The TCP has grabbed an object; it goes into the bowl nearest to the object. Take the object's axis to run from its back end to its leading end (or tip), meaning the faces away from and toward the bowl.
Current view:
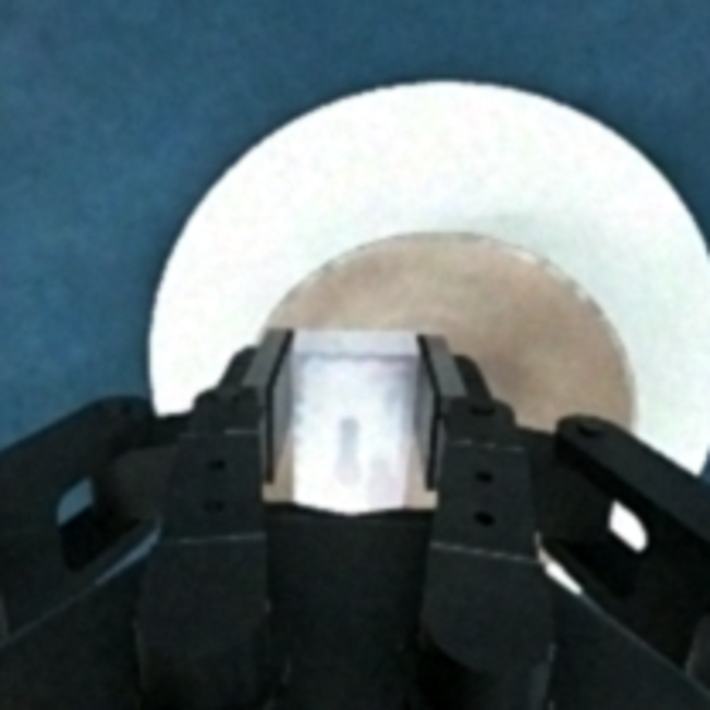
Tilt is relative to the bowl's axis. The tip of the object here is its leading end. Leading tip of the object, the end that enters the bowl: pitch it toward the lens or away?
Away
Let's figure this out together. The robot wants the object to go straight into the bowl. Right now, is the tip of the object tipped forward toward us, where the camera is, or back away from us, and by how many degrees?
Forward toward us, 14 degrees.
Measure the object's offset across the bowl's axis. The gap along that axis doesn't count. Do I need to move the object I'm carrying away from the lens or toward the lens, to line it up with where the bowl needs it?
I need to move it away from the lens.
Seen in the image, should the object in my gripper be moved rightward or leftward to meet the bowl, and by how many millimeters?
Rightward, 22.9 mm
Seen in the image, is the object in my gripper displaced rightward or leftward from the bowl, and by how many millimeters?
Leftward, 22.9 mm
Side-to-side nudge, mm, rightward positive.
22.9 mm
